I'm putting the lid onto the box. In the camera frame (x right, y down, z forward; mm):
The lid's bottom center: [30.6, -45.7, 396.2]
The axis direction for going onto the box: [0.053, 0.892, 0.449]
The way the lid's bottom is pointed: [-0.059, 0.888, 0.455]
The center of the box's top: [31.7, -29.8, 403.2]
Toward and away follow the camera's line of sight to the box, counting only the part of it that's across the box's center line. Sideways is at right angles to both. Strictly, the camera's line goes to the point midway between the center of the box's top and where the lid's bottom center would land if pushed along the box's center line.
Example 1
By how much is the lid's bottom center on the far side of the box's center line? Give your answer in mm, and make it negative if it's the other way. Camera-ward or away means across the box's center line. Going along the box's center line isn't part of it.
0.9

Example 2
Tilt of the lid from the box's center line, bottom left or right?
Left

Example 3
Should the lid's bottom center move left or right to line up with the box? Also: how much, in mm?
Right, 0.2 mm
